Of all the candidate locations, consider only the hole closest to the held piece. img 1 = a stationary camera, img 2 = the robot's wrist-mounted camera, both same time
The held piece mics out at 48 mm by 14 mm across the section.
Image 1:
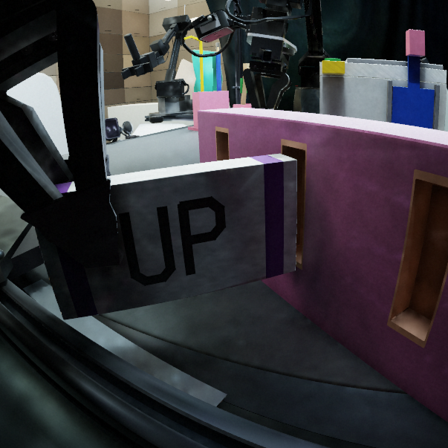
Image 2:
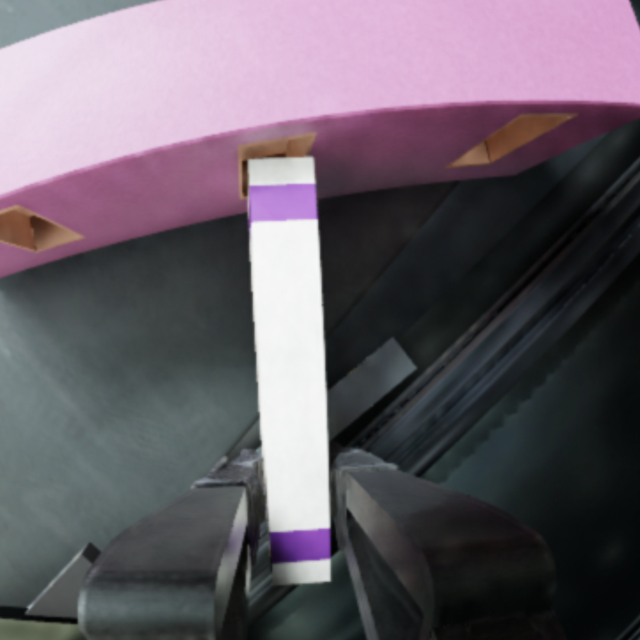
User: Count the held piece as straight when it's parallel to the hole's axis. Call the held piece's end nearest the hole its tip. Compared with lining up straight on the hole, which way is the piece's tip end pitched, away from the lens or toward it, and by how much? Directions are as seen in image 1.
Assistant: Toward the lens, 8°
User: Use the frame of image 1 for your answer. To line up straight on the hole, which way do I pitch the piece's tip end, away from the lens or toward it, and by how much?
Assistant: Away from the lens, 8°
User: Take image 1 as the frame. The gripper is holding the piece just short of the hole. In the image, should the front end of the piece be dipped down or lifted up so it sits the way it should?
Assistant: up
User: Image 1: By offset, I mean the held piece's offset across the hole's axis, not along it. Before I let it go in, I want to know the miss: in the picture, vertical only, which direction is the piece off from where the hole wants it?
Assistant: Down
